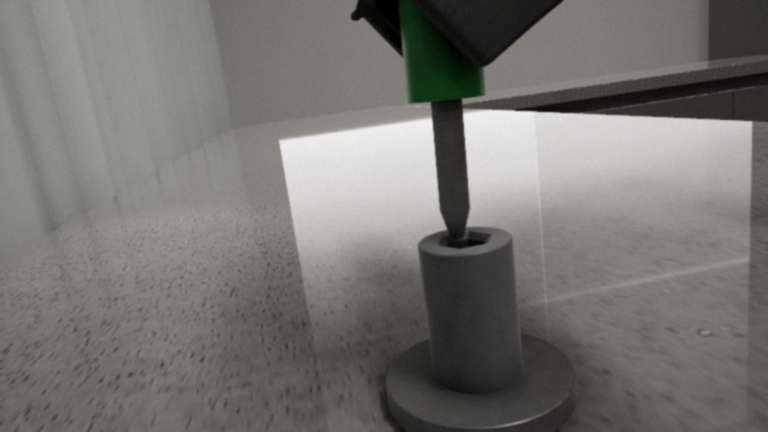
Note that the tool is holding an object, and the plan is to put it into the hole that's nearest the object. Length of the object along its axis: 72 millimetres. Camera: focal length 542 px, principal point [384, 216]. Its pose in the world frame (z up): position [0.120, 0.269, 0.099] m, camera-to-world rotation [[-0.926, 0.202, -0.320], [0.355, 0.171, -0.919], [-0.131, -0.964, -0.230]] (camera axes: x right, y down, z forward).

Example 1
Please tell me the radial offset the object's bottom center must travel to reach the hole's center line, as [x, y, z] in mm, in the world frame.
[-1.1, 1.4, 0.0]
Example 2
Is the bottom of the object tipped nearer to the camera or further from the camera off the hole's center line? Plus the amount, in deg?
nearer, 1 deg
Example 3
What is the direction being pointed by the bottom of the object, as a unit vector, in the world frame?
[0.03, 0.01, -1.00]
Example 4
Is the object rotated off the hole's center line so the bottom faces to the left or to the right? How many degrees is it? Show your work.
Bottom at [457, 237]
30 mm back along its center line: [446, 108]
If it were straight, that would be at [443, 109]
The difference has a component of 3.2 px to the right
At about 4.51 px/mm, that's 3.2 / 4.51 = 0.7 mm
Its top leans asin(0.7 / 30) = 1° that way, so its bottom points to the left
Answer: left, 1 deg
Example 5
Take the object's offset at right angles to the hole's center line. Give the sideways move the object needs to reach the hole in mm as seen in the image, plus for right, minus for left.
+1.6 mm
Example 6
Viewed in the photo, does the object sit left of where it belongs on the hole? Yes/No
Yes
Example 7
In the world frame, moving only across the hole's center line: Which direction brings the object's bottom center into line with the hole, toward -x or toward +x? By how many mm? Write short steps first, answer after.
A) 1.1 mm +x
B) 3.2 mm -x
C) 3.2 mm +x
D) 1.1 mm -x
Move to the right ≈ 1.6 mm, along [-0.89, 0.46, 0.00]
Move further from the camera ≈ -0.8 mm, along [-0.46, -0.89, 0.00]
x: 1.6 × -0.89 + -0.8 × -0.46 = -1.1 mm
Answer: D
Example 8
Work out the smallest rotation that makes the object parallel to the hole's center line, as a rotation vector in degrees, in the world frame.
[-1, 2, 0]
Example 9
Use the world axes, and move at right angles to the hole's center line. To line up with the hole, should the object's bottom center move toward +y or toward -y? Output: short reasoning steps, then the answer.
Move to the right ≈ 1.6 mm, along [-0.89, 0.46, 0.00]
Move further from the camera ≈ -0.8 mm, along [-0.46, -0.89, 0.00]
y: 1.6 × 0.46 + -0.8 × -0.89 = 1.4 mm
Answer: +y
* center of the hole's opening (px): [464, 239]
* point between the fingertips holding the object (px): [401, 39]
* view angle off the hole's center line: 73 deg
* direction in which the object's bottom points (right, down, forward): [0.10, 0.97, 0.21]
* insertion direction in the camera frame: [0.13, 0.96, 0.23]
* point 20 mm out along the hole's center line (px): [455, 155]
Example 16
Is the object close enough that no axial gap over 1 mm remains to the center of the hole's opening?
yes
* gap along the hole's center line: 0.4 mm
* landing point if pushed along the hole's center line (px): [457, 239]
